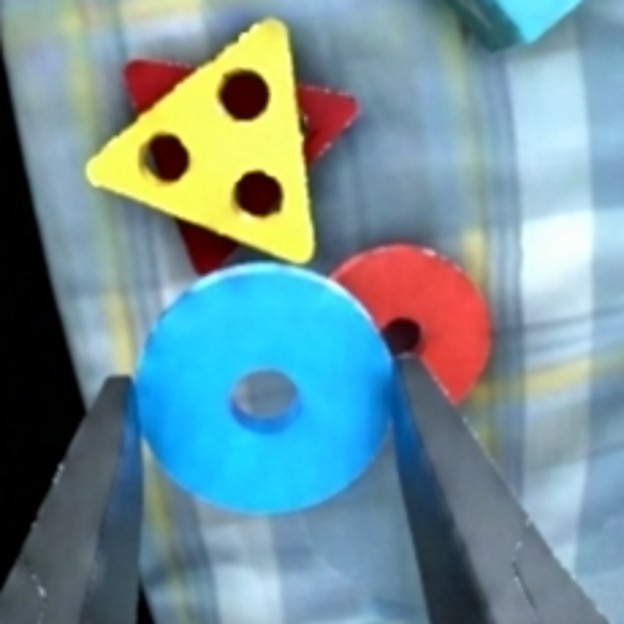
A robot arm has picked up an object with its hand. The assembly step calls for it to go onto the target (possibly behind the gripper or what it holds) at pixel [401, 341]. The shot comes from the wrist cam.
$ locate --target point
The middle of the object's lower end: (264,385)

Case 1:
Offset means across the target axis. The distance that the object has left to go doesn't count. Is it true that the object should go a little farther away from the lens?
Yes

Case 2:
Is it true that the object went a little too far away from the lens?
No

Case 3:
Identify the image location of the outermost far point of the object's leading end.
(290,490)

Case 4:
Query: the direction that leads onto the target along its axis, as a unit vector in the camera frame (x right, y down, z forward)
[0.01, -0.28, 0.96]

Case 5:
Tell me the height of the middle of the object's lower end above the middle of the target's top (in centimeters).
4.26

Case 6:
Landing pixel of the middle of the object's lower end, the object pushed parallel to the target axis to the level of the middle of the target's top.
(271,319)

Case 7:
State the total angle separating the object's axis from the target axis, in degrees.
4
